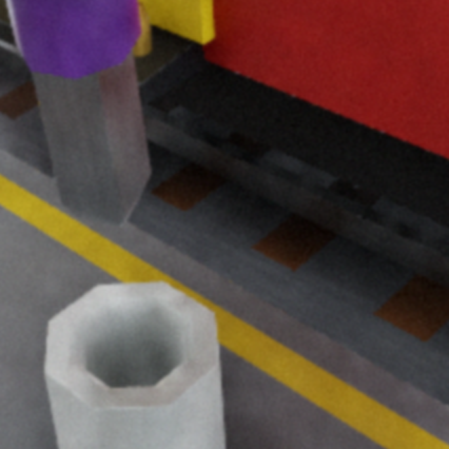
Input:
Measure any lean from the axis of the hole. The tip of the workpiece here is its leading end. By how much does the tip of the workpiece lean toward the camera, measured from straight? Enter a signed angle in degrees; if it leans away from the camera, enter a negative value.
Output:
-7°
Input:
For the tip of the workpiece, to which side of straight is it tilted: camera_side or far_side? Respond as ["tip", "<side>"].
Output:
["tip", "far_side"]
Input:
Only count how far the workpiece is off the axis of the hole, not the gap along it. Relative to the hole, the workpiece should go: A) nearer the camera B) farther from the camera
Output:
B
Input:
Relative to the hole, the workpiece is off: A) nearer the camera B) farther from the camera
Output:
A
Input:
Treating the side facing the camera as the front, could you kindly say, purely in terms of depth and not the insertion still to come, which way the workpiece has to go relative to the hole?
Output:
Toward the back
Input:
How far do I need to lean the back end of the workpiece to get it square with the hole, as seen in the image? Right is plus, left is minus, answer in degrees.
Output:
2°
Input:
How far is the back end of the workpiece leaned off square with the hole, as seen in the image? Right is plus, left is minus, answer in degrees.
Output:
-2°
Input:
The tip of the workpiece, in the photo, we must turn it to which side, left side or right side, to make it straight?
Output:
left
